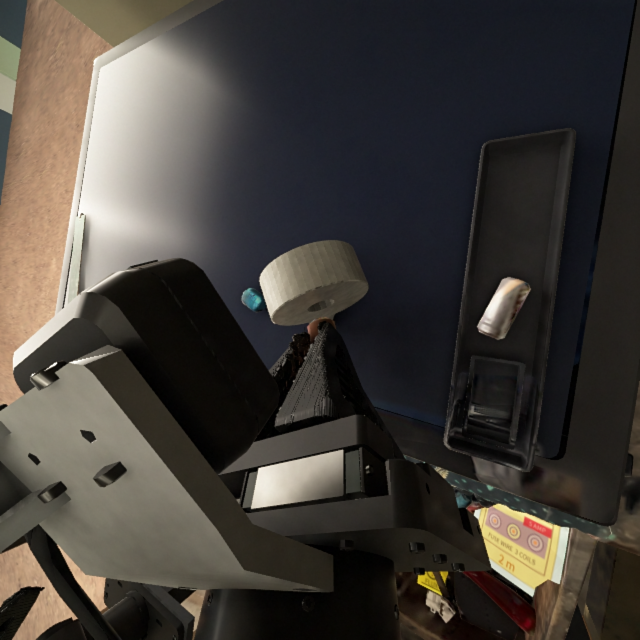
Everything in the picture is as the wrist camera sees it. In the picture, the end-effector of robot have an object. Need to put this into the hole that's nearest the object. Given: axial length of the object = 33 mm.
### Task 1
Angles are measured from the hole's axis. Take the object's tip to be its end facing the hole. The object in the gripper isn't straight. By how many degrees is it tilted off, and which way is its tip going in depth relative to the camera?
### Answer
8.8°, tip away from the camera

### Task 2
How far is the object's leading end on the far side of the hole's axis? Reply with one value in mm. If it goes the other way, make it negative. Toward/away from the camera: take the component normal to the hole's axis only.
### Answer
-4

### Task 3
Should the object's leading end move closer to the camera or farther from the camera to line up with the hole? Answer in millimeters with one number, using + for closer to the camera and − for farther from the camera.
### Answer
-4

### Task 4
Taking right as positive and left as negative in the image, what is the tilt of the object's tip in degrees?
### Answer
6.4°

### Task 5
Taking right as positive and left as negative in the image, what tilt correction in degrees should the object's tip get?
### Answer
-6.4°
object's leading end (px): (320, 321)
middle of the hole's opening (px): (321, 305)
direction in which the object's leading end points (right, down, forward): [-0.20, -0.90, 0.39]
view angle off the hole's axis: 73.1°

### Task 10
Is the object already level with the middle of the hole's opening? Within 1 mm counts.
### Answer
no
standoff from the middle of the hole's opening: 10 mm
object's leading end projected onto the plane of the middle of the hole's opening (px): (314, 305)
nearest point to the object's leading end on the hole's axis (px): (326, 320)
